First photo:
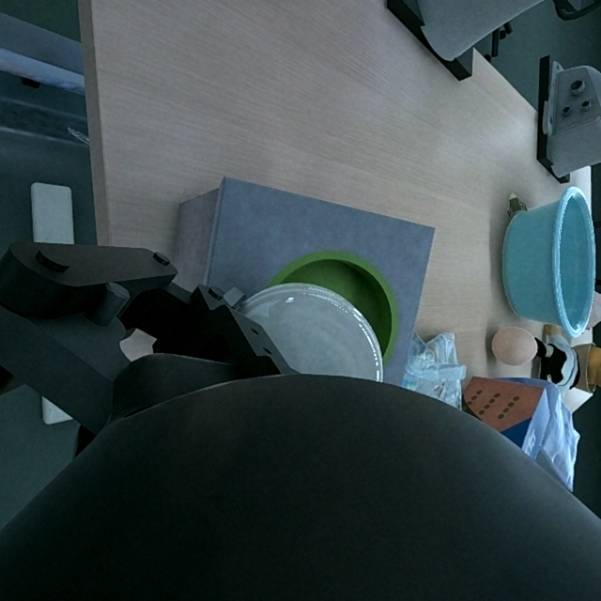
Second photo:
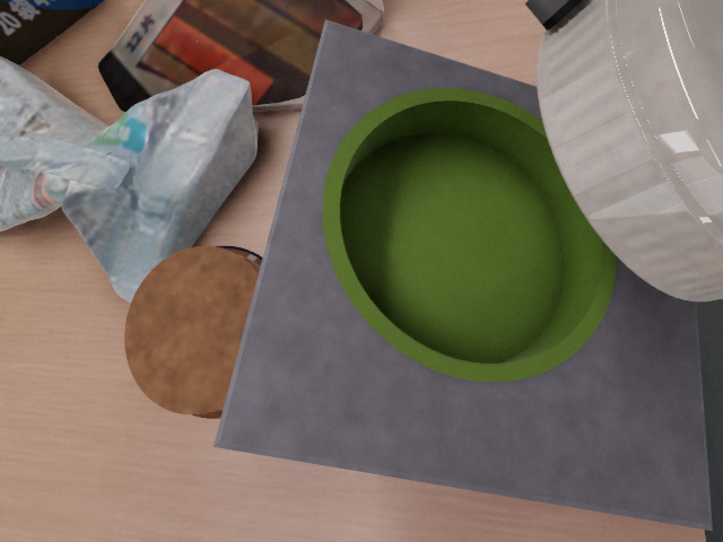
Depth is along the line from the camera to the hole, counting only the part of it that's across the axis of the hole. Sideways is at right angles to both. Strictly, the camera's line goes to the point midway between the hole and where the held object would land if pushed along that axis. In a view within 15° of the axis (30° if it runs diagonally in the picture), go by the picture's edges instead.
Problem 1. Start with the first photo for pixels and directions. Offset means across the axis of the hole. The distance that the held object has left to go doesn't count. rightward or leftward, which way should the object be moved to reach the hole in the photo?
rightward

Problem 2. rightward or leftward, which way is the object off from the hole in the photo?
leftward

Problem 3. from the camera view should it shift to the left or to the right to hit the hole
to the right

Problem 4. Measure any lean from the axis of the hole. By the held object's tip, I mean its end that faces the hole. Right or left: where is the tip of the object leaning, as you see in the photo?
right

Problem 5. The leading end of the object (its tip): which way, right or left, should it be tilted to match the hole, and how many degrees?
Left, 15°

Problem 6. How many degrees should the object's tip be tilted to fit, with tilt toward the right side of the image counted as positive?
-15°

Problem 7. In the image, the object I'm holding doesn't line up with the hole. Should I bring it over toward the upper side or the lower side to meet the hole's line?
upper
